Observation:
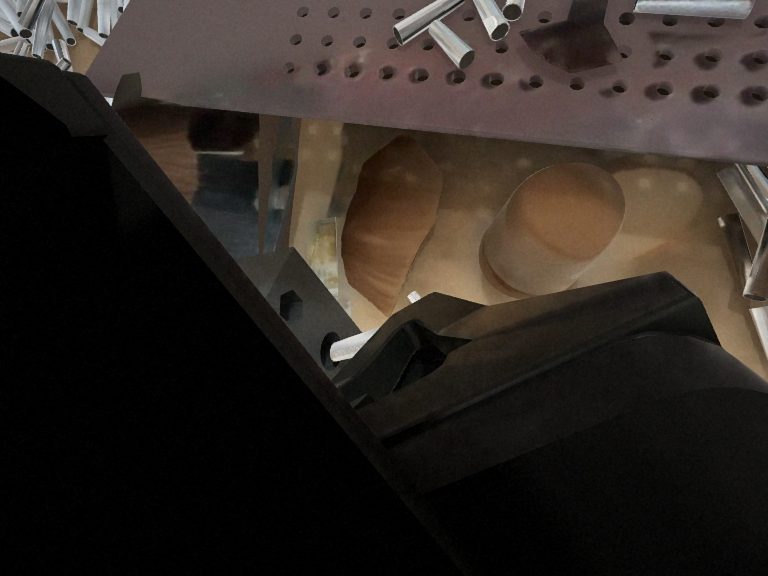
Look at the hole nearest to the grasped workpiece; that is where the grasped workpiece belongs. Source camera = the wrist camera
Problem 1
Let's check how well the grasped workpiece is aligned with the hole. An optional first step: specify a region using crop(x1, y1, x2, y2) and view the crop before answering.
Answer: crop(300, 300, 400, 400)
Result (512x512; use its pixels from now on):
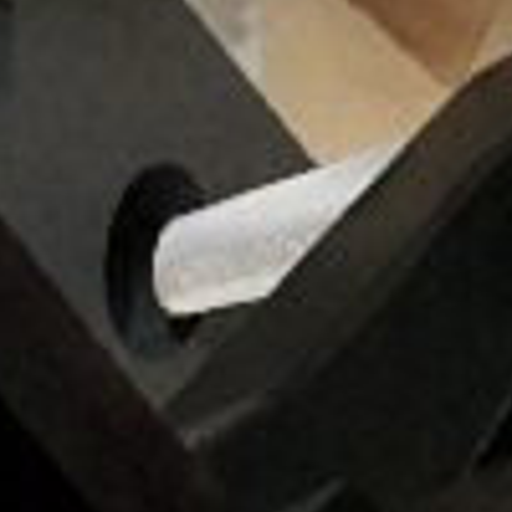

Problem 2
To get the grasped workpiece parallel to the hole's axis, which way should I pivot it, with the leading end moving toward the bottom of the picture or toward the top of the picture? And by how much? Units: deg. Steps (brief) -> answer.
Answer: Leading end at [182, 264]
10 mm back along its center line: [293, 233]
If it were straight, that would be at [319, 256]
The difference has a component of 24.6 px toward the top of the picture
At about 17.37 px/mm, that's 24.6 / 17.37 = 1.4 mm
Its rear end leans asin(1.4 / 10) = 8° that way, so its leading end points toward the bottom of the picture
Answer: 8° up

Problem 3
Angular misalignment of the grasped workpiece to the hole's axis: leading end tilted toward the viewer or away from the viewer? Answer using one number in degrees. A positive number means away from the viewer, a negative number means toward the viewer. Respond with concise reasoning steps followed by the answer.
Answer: If it were straight, the grasped workpiece would be seen about 53° from end-on
It's seen about 41° from end-on
Its rear end leans 53 - 41 = 12° toward the viewer, so its leading end points away from the viewer
Answer: +12

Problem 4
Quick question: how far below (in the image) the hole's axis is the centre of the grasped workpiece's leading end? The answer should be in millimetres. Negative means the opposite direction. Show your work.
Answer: Leading end at [182, 264], hole at [160, 261]
Gap along the axis ≈ 1.4 mm
Pushed straight in, it lands at [163, 266]
Its miss has a component of 5.1 px toward the bottom of the picture
Scale that way ≈ 16.54 px/mm
Offset = 5.1 / 16.54 = 0.3 mm
Answer: +0.3
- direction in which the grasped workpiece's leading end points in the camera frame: [-0.72, 0.28, 0.64]
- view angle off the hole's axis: 52°
